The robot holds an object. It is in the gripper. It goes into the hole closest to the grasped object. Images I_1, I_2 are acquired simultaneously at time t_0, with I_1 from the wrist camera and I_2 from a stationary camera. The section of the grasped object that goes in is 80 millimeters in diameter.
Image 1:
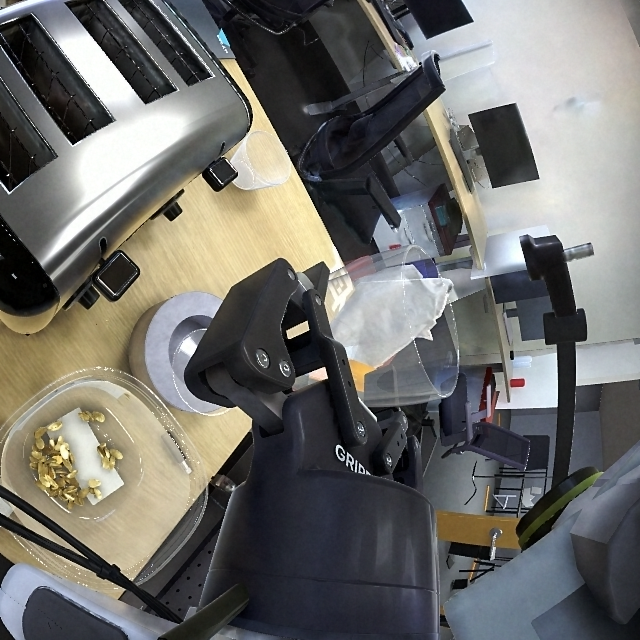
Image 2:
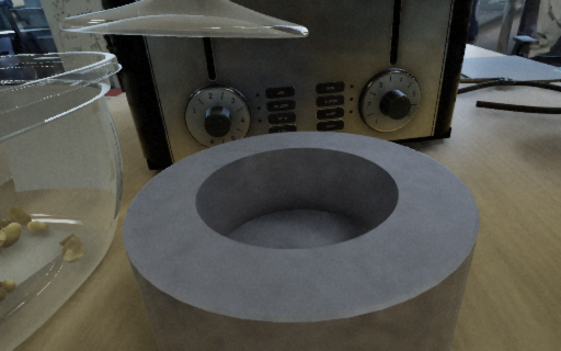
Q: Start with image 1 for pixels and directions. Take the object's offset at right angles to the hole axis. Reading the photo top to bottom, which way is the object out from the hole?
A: Toward the bottom
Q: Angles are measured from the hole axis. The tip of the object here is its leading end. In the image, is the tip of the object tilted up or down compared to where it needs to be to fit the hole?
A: down
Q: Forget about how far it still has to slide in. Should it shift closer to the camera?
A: No
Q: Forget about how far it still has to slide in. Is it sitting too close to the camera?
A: Yes
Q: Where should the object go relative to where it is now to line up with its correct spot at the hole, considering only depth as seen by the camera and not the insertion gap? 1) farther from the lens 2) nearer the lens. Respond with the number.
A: 1
